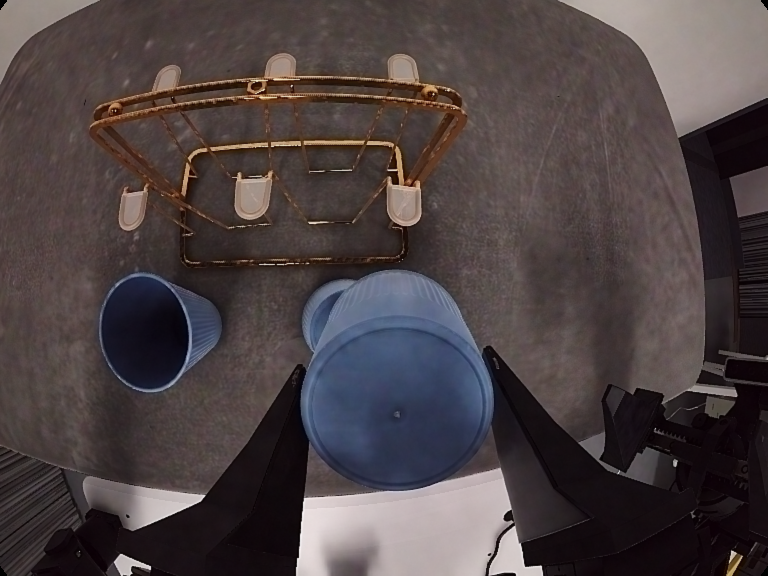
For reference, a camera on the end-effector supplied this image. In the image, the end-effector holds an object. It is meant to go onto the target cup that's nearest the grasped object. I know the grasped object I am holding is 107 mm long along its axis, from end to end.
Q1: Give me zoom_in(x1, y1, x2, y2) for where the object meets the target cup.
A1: zoom_in(250, 210, 560, 520)
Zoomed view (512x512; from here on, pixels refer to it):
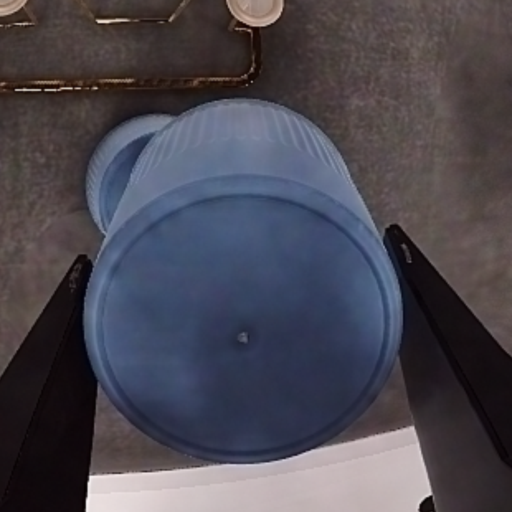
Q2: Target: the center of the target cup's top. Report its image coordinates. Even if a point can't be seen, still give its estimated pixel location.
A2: (171, 202)
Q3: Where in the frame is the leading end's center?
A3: (240, 215)
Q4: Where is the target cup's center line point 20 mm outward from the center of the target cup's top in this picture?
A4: (175, 207)
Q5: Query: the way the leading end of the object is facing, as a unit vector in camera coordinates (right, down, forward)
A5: [0.03, -0.04, 1.00]
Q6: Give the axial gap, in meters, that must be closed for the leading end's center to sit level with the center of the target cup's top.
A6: Hard to tell when looking along the axis: about 0.0110 to 0.0330 m. A look from the side would help.
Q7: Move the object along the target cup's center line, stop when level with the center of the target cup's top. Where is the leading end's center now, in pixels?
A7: (232, 210)
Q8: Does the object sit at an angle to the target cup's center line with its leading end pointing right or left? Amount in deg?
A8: right, 11 degrees
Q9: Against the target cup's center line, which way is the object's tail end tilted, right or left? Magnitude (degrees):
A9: left, 11 degrees
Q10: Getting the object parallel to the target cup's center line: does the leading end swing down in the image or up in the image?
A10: down
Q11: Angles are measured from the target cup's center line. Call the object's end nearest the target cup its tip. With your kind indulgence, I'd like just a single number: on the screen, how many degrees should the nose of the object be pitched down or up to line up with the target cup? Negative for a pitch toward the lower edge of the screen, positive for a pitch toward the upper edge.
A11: -5°
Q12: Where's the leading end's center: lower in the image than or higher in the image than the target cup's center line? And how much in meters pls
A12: lower, 0.0034 m
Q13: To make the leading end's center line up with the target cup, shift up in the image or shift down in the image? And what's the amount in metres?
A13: up, 0.0034 m
